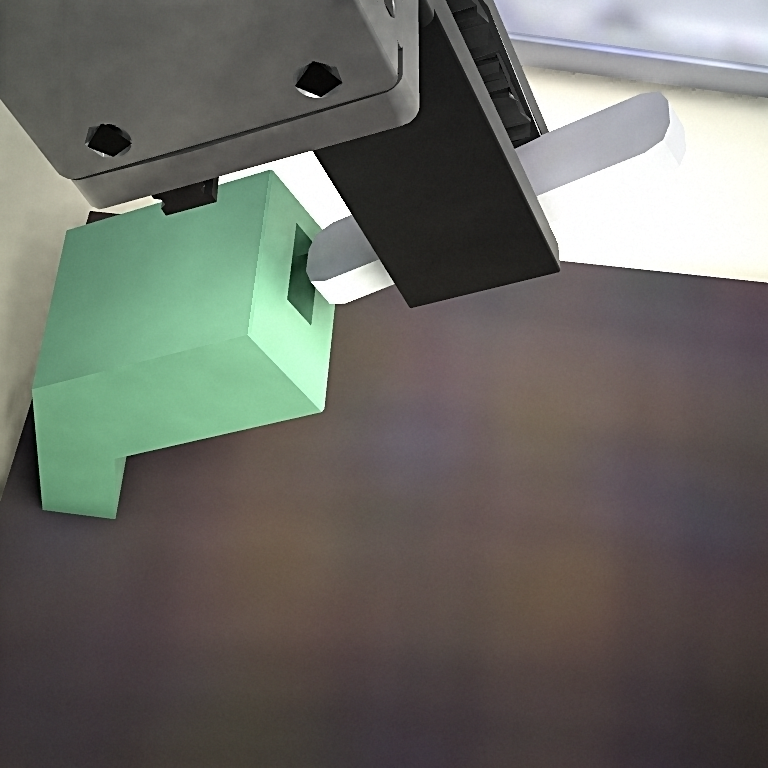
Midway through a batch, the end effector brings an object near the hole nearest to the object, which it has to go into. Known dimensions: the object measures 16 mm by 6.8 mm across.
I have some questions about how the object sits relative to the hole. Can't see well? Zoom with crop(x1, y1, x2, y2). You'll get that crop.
crop(120, 60, 570, 510)
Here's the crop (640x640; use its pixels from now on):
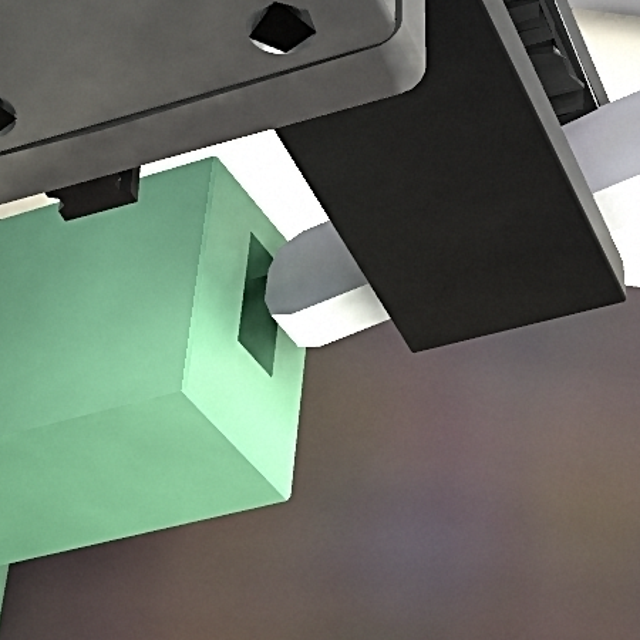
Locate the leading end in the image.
(280, 300)
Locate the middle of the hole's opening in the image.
(261, 304)
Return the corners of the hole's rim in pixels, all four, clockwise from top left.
(250, 231), (284, 270), (271, 378), (237, 340)
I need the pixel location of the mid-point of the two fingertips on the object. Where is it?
(511, 221)
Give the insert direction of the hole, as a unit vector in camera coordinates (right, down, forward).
[-0.89, 0.20, 0.42]
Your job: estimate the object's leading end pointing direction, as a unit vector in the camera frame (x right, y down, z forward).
[-0.85, 0.31, 0.42]
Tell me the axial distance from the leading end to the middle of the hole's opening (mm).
2.7 mm
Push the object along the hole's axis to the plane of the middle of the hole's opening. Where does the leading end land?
(263, 305)
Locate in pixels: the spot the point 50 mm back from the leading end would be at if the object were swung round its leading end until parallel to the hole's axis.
(623, 209)
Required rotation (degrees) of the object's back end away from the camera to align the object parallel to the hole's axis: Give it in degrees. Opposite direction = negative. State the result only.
0
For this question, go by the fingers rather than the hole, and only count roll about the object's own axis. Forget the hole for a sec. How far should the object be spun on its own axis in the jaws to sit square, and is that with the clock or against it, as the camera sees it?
6 degrees against the clock
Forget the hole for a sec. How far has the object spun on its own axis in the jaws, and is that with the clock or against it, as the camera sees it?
6 degrees with the clock
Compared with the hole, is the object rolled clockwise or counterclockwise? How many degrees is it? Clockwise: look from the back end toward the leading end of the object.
clockwise, 7°
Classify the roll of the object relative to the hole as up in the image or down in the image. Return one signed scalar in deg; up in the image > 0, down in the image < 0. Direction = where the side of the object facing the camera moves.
7
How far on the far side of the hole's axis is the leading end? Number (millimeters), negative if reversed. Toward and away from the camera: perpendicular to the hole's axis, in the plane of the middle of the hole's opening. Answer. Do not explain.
0.4
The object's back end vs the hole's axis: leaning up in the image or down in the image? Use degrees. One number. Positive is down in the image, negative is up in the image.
-6
